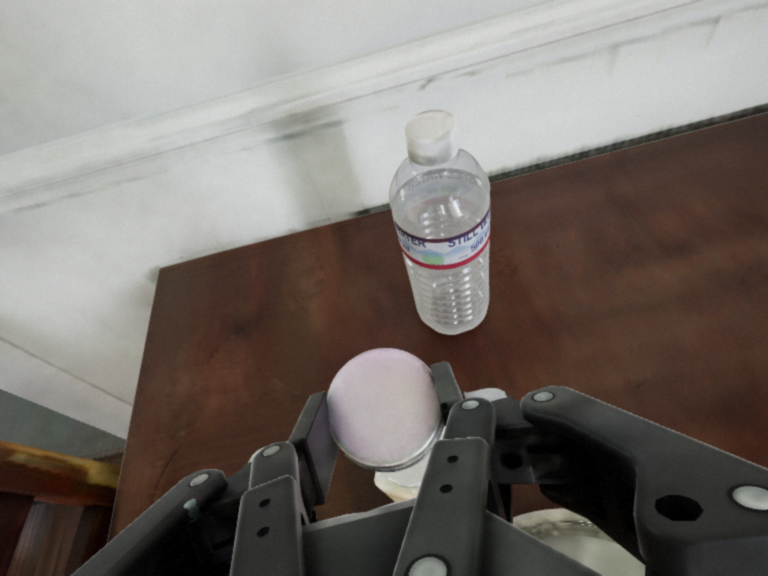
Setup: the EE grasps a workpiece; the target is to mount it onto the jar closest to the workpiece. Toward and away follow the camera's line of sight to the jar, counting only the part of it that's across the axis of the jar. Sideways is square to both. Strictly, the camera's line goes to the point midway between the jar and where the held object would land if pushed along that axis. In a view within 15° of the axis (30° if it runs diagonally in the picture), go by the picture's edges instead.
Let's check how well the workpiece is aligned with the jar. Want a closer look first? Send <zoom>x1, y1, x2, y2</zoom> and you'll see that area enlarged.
<zoom>220, 260, 510, 550</zoom>
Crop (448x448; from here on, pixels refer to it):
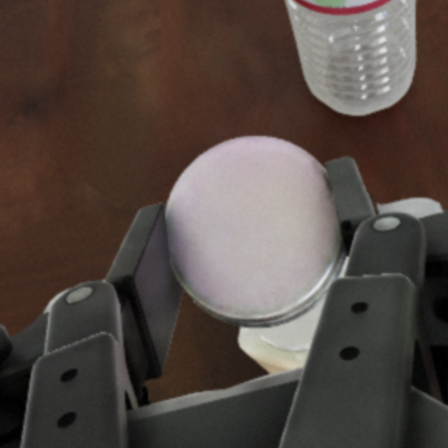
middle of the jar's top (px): (291, 286)
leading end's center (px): (258, 231)
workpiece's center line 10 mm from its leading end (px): (251, 222)
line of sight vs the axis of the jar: 17°
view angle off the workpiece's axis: 15°
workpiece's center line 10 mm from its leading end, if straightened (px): (250, 217)
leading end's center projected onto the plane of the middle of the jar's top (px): (301, 306)
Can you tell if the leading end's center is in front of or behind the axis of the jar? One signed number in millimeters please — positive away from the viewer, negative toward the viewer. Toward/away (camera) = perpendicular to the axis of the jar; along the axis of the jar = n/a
-8
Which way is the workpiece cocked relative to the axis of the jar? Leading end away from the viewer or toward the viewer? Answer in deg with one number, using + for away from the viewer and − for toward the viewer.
7
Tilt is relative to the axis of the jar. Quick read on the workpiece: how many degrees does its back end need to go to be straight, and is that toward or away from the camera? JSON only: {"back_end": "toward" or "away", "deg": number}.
{"back_end": "away", "deg": 7}
